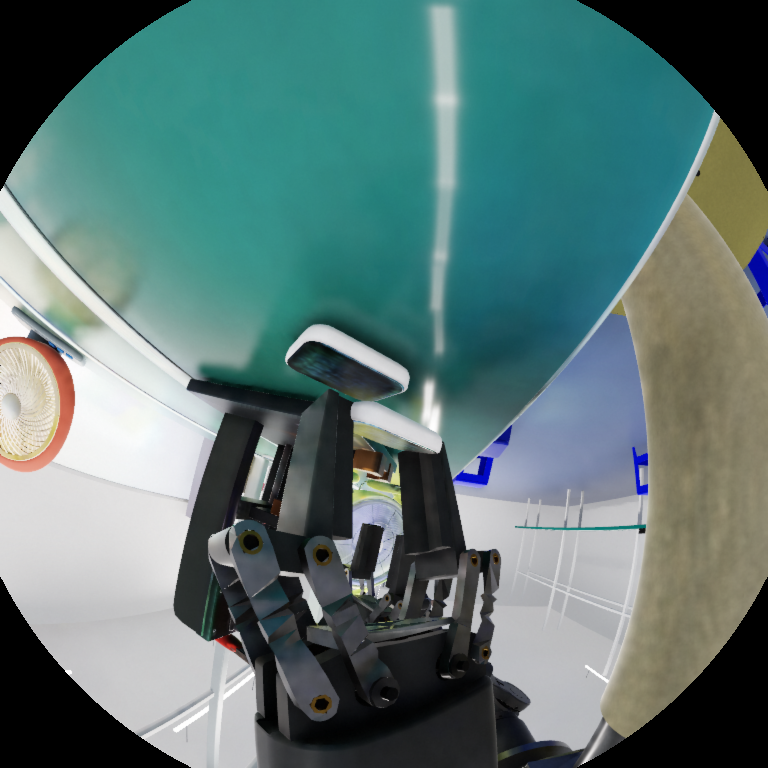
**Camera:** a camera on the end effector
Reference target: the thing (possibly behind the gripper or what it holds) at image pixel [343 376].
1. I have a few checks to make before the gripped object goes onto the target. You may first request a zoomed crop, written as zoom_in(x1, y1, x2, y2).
zoom_in(210, 170, 540, 500)
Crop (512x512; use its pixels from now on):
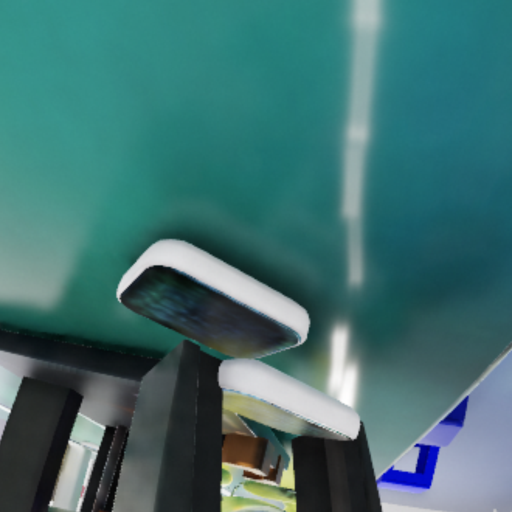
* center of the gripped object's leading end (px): (277, 382)
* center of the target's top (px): (206, 321)
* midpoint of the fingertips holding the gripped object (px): (261, 400)
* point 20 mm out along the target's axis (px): (185, 390)
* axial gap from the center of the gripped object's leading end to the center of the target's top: 6.2 mm
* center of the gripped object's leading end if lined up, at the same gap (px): (200, 341)
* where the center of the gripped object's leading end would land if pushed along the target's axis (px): (282, 362)
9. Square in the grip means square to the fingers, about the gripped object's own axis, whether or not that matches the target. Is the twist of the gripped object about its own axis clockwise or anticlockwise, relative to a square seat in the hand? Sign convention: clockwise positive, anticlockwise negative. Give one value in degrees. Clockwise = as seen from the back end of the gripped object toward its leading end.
0
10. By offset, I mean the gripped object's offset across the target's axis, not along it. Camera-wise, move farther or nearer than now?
Nearer
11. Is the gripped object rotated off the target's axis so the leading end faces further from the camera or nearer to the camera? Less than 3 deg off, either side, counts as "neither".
nearer
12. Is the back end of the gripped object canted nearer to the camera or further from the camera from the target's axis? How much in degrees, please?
further, 6 deg
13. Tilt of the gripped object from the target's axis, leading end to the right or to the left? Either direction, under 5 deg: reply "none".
none
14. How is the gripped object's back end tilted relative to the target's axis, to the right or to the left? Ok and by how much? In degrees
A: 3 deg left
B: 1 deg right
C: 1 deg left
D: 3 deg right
A
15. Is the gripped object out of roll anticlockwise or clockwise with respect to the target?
clockwise
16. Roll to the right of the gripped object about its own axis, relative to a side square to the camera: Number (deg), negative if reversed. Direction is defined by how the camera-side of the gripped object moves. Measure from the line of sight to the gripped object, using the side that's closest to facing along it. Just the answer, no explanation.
36
